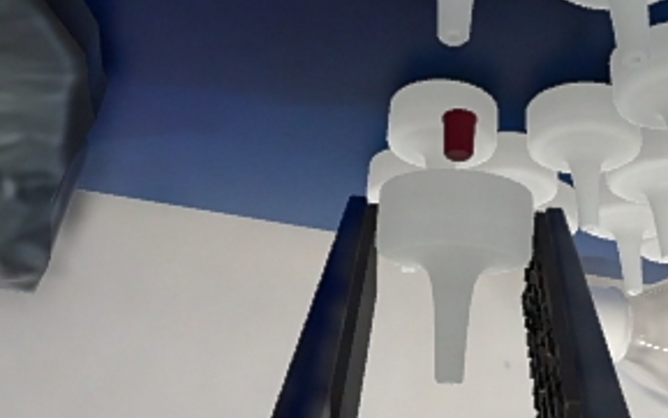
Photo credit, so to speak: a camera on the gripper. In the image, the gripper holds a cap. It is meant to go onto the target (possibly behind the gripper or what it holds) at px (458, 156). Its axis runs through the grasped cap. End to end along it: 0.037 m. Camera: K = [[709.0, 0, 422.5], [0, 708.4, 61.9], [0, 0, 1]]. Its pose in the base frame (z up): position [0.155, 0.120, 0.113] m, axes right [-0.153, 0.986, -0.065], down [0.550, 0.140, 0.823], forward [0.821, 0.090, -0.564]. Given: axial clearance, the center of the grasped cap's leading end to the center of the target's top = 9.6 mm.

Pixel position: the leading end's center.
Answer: [456, 195]
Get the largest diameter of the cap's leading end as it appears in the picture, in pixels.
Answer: 153 px
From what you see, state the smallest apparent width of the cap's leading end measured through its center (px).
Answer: 49 px
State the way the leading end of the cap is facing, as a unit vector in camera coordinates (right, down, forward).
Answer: [0.06, -0.87, 0.48]
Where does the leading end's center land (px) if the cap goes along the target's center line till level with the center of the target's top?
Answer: [457, 155]
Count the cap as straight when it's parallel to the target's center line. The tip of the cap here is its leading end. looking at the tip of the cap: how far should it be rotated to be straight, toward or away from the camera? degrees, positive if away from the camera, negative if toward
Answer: +5.6°
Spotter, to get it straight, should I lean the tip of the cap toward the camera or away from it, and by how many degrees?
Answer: Away from the camera, 5.6°
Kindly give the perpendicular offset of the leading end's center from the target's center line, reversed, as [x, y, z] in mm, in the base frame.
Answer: [0.2, 0.2, 0.0]
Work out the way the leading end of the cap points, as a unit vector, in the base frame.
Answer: [-0.10, -0.02, -1.00]
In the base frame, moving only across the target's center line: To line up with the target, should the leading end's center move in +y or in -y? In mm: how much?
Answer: 0 mm
